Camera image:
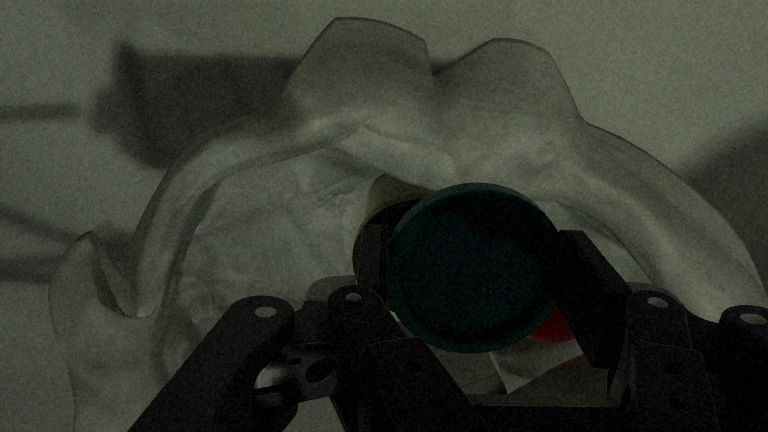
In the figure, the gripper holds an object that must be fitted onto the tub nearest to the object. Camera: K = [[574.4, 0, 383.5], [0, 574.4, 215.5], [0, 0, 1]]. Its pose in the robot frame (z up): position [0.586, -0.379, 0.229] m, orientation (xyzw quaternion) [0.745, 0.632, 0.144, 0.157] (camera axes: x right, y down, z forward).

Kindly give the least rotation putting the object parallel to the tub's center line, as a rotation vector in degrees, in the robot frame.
[0, 4, 0]
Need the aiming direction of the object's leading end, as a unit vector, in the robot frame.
[0.07, -0.01, -1.00]
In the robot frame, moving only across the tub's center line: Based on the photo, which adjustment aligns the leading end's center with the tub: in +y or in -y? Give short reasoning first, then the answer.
Move right ≈ -16.1 mm, along [-0.07, 1.00, 0.00]
Move away from the camera ≈ 11.9 mm, along [1.00, 0.07, 0.00]
y: -16.1 × 1.0 + 11.9 × 0.07 = -15.3 mm
Answer: -y
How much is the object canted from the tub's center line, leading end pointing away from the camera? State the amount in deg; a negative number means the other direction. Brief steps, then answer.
If it were straight, the object would be seen about 31° from end-on
It's seen about 27° from end-on
Its back end leans 31 - 27 = 4° towards the camera, so its leading end points away from the camera
Answer: 4
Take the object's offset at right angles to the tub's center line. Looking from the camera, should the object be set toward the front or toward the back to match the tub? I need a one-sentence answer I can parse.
It should be set toward the back.
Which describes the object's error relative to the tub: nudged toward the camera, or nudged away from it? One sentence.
It's nudged toward the camera.
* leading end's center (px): (472, 265)
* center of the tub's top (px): (418, 260)
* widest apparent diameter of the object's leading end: 176 px
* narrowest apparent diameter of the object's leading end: 157 px
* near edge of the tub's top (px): (403, 200)
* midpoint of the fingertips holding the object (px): (468, 250)
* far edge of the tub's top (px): (431, 314)
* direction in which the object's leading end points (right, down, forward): [-0.01, -0.35, 0.94]
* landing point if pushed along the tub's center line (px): (457, 220)
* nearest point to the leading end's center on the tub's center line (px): (425, 310)
